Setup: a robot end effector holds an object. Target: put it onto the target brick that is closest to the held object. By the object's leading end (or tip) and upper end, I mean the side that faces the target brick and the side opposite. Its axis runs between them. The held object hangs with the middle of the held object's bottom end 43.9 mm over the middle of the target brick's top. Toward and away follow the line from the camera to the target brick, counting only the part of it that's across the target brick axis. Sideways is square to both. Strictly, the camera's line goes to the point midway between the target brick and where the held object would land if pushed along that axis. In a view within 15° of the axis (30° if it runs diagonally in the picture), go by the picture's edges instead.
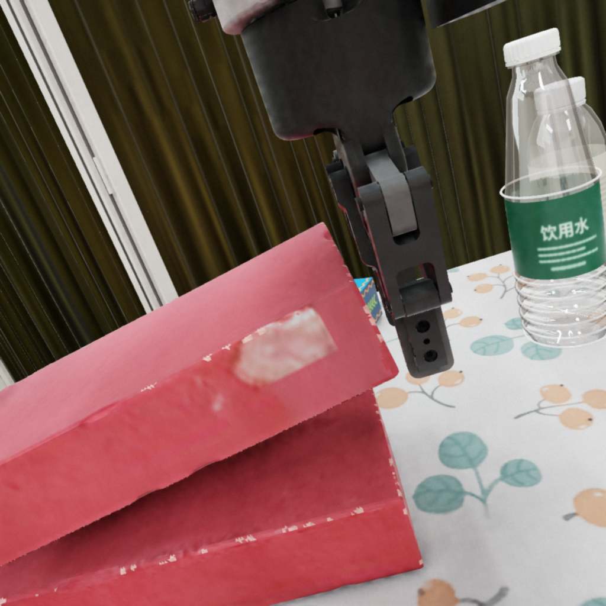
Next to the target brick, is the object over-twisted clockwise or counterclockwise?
counterclockwise
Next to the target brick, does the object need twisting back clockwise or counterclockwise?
clockwise
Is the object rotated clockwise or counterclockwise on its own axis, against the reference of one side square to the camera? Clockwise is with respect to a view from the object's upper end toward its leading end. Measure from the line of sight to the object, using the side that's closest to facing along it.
clockwise
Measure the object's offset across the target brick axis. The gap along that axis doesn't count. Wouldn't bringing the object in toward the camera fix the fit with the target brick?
No
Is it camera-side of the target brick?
Yes.
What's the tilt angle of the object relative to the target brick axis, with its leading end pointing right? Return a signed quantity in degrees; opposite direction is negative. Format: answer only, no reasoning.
9
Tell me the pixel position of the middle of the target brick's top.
(191, 478)
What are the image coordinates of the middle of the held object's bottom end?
(183, 417)
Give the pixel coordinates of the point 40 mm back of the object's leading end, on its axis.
(142, 361)
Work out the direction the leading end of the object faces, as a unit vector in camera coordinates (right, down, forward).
[0.46, 0.82, 0.35]
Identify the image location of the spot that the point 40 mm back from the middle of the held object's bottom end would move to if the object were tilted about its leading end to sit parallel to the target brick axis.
(153, 356)
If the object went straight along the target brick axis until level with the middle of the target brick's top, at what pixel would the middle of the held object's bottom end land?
(212, 477)
